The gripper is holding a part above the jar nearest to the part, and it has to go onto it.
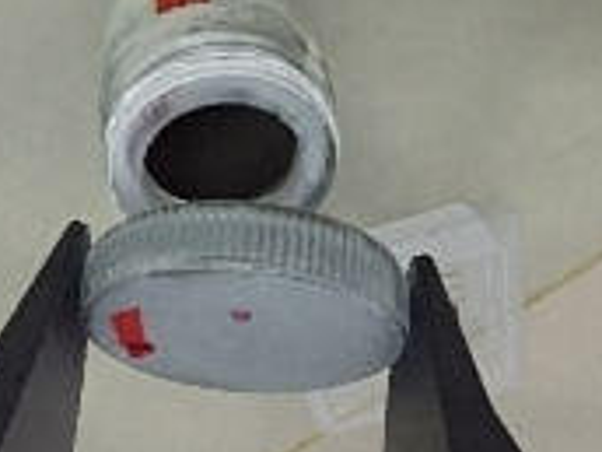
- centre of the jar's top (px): [223, 176]
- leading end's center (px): [243, 285]
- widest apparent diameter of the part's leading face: 322 px
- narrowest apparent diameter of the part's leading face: 147 px
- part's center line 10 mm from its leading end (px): [239, 341]
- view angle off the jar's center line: 38°
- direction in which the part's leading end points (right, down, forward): [0.10, -0.90, 0.43]
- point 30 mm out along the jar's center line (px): [239, 289]
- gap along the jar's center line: 29.1 mm
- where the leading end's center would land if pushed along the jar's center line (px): [227, 177]
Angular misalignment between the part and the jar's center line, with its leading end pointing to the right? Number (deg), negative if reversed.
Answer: 12
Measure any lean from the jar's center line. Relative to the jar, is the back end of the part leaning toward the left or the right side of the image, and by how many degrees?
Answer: Toward the left side, 12 degrees
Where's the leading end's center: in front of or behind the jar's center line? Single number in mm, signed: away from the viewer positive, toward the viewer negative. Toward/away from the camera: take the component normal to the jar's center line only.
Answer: 0.3
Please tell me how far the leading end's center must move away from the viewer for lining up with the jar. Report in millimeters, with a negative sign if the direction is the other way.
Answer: -0.3
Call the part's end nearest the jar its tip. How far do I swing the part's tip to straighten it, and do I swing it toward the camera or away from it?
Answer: 16°, away from the camera
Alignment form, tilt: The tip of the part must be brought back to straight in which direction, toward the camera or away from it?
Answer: The tip must be brought back 16° away from the camera.
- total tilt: 19°
